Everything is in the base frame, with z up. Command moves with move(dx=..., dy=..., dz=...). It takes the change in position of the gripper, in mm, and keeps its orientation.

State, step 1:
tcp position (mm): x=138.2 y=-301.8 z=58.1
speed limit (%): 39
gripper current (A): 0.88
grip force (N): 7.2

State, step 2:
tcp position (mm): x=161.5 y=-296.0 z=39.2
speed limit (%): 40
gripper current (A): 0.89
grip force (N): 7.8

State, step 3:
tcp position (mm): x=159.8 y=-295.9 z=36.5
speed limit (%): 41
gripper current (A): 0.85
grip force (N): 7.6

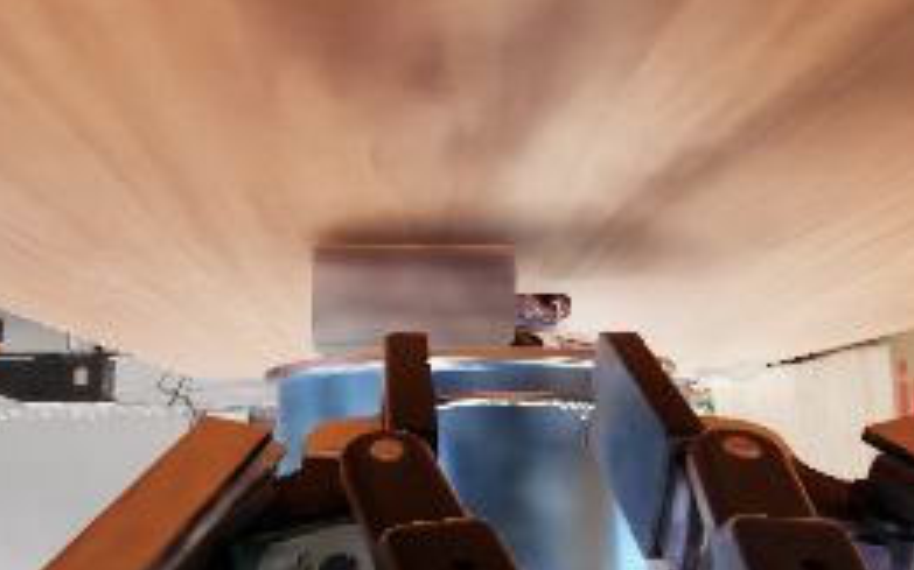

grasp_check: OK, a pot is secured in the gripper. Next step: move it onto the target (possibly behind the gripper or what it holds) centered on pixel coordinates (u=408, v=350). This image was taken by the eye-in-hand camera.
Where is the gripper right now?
x=159.8 y=-295.9 z=36.5
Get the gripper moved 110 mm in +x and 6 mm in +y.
move(dx=110.0, dy=6.0, dz=0.0)
